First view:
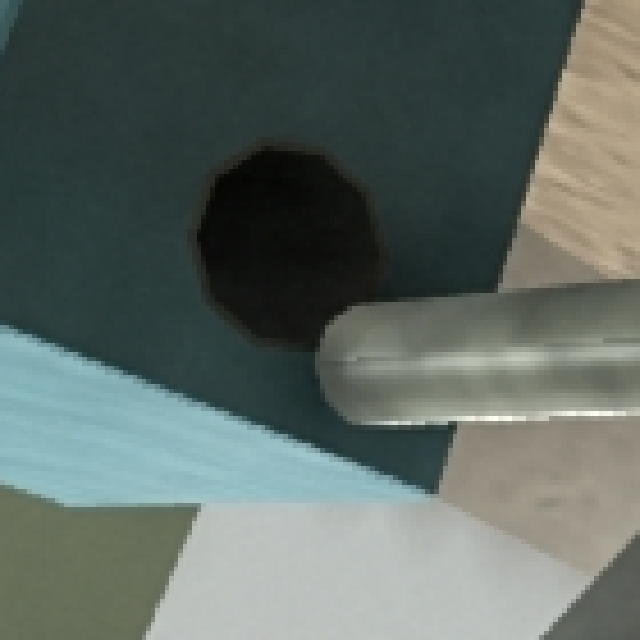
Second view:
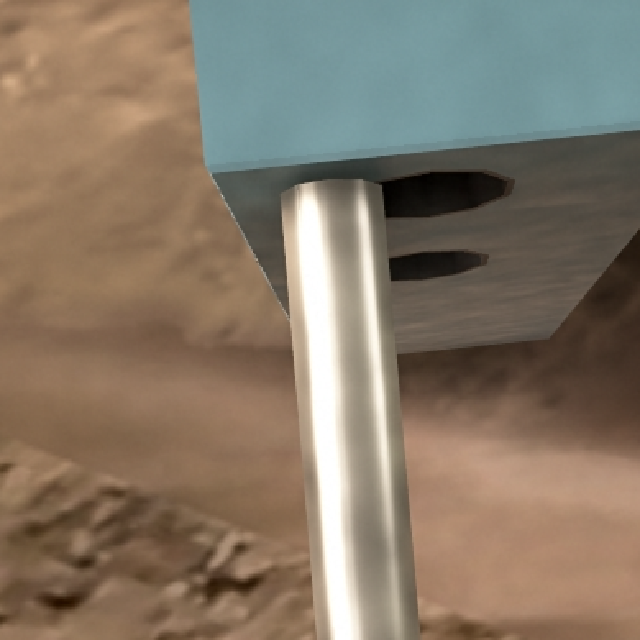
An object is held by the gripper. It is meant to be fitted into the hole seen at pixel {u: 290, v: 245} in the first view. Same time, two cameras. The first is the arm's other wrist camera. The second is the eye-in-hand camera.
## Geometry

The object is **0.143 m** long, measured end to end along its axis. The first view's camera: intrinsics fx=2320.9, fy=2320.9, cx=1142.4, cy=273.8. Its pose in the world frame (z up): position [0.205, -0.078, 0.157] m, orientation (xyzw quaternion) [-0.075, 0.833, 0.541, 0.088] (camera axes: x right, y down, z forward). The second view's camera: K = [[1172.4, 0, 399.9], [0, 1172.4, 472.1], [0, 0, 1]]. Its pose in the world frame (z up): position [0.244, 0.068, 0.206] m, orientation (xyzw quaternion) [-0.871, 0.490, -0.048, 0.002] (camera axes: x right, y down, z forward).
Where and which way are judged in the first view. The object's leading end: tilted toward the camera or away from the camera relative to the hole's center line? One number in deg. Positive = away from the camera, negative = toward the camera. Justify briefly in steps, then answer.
If it were straight, the object would be seen about 34° from end-on
It's seen about 35° from end-on
Its tail end leans 35 - 34 = 1° away from the camera, so its leading end points toward the camera
Answer: -1

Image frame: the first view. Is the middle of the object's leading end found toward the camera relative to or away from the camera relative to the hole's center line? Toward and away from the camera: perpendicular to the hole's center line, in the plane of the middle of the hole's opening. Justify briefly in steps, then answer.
The first view: leading end at (369, 364), hole at (290, 245)
The second view: leading end at (332, 194), hole at (429, 196)
Let g be the gap along the axis, d the offset away from the first view's camera, and s the offset downward in the first view
s ≈ 9.1 mm
In the first view it looks 4.1 mm out along the axis: 0.54 g + 0.84 d - 0.04 s = 4.1
In the second view it looks -1.1 mm out along the axis: 0.96 g + 0.11 d - 0.24 s = -1.1
Solving: g = 0.6 mm, d = 5.0 mm
Answer: Away
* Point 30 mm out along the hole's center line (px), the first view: (560, 210)
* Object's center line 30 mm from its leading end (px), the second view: (361, 546)
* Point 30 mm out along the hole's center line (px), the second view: (464, 527)
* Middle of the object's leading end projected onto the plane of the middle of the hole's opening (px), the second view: (331, 186)
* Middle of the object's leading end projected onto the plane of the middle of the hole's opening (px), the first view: (364, 365)

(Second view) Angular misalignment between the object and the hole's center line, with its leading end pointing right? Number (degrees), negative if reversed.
1
